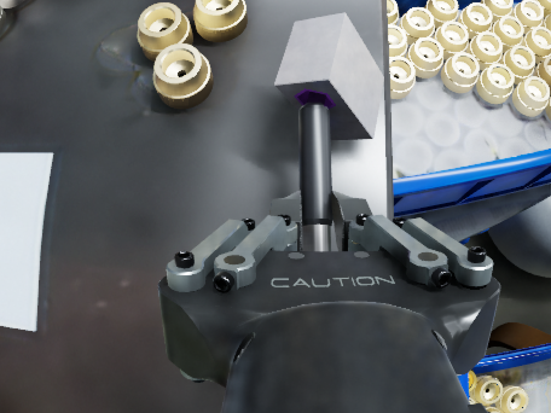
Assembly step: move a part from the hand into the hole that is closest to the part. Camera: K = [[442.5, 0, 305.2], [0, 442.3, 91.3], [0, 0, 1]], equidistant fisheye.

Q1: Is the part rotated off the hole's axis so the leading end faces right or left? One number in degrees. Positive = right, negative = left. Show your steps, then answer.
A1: Leading end at [313, 106]
50 mm back along its center line: [315, 195]
If it were straight, that would be at [291, 190]
The difference has a component of 24.7 px right
At about 1.97 px/mm, that's 24.7 / 1.97 = 12.5 mm
Its tail end leans asin(12.5 / 50) = 14° that way, so its leading end points left
Answer: -14

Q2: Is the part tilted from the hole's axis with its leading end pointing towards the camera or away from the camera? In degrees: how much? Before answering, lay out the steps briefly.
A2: If it were straight, the part would be seen about 61° from end-on
It's seen about 66° from end-on
Its tail end leans 66 - 61 = 5° away from the camera, so its leading end points towards the camera
Answer: towards, 5°

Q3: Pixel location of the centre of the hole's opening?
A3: [315, 100]

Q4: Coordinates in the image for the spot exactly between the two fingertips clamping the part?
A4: [315, 196]

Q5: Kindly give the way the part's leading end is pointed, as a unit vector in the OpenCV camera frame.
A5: [-0.01, -0.90, 0.44]

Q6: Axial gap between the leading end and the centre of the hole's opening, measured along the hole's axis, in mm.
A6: 2.7 mm

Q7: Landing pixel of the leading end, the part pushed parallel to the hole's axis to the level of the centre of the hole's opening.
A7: [315, 102]
